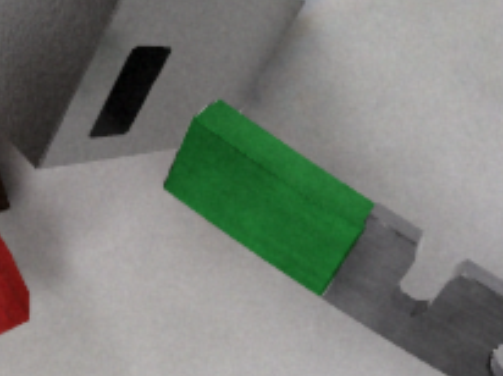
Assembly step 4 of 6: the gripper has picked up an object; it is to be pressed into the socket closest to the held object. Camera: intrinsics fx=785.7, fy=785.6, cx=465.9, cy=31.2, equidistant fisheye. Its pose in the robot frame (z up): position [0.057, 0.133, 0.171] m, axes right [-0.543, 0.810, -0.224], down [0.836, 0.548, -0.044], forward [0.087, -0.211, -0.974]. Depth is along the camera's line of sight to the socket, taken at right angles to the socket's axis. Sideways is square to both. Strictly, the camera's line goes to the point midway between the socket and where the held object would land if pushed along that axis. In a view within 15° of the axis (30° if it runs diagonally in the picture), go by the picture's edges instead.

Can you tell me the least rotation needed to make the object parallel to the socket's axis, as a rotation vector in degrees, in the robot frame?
[10, 0, -1]
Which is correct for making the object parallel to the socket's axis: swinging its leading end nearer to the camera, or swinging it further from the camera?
further
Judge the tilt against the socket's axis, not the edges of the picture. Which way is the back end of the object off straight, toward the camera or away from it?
Away from the camera, by 9°.
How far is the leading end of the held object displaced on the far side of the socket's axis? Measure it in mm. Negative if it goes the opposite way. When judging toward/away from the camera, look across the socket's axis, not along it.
0
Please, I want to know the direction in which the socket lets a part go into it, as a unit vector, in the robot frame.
[0.00, -1.00, 0.00]
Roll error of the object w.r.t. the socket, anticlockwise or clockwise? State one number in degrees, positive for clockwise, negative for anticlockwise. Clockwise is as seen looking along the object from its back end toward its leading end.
-15
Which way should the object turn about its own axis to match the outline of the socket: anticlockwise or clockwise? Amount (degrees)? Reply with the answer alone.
clockwise, 15°
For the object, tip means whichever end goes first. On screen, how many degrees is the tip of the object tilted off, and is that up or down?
5°, down
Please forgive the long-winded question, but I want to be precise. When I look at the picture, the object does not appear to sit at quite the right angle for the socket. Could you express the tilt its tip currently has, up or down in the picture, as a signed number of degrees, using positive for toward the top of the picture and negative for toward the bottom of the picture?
-5°
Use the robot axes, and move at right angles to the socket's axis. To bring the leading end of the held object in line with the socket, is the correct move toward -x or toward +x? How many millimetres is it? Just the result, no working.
0 mm
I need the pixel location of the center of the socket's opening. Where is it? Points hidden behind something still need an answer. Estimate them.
[130, 92]
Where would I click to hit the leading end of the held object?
[188, 142]
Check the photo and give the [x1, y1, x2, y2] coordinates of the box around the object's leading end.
[159, 95, 219, 189]
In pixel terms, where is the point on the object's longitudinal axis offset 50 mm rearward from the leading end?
[423, 298]
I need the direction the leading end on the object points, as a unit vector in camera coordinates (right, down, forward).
[-0.84, -0.54, 0.04]
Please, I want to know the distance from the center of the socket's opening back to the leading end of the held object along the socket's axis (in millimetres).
16 mm
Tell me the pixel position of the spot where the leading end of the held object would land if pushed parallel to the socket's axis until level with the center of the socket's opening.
[130, 90]
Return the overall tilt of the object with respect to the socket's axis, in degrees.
10°
